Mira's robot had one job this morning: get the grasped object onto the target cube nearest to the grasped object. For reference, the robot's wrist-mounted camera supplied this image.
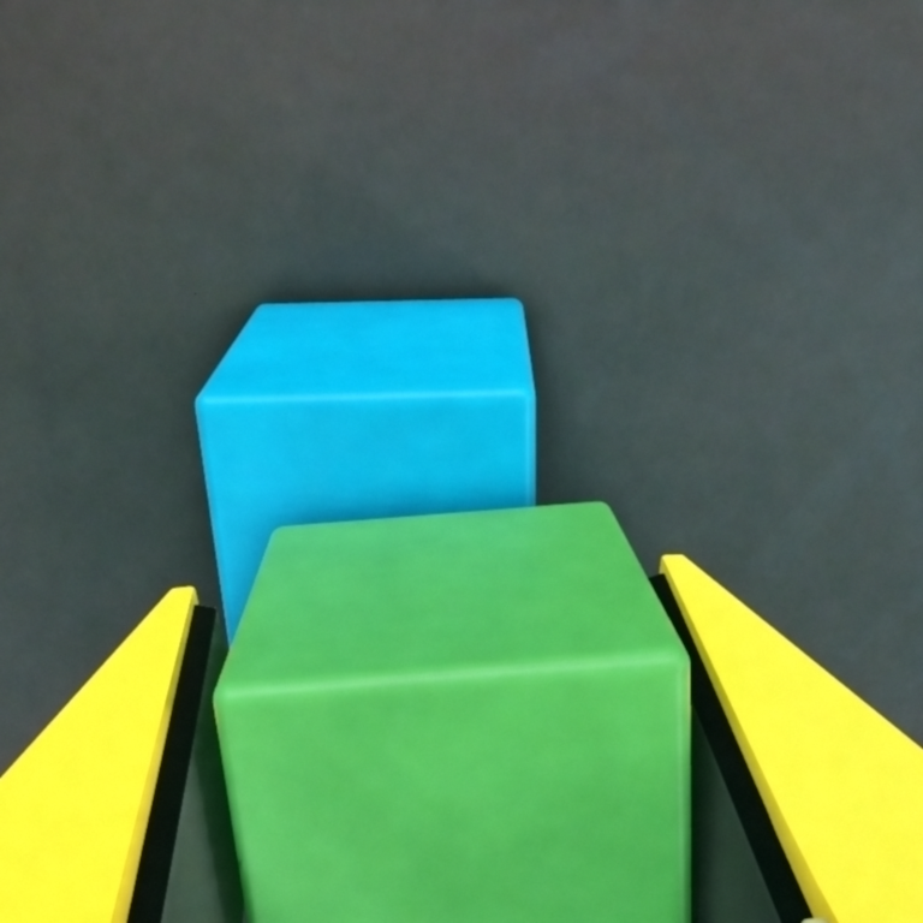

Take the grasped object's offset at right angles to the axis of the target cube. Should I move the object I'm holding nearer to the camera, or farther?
I should move it nearer.
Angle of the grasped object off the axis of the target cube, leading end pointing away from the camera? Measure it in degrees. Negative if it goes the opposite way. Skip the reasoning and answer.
+8
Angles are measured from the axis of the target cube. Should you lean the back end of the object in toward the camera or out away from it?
away
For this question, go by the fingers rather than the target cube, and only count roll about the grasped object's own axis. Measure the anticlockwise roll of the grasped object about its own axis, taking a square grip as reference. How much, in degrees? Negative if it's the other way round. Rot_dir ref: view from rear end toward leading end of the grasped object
+1
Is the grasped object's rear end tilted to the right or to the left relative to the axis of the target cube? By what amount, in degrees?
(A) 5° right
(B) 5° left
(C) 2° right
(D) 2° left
C
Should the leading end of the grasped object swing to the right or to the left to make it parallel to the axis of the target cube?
right
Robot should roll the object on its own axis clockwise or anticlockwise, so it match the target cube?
clockwise
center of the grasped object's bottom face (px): (452, 662)
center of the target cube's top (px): (373, 545)
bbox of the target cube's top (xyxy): [189, 388, 537, 682]
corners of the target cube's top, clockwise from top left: (189, 395), (537, 388), (536, 677), (230, 682)
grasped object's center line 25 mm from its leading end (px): (464, 831)
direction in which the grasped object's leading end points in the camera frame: [-0.04, -0.29, 0.96]
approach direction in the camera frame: [0.01, -0.41, 0.91]
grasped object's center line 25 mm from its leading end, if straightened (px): (444, 869)
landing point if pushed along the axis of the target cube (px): (453, 636)
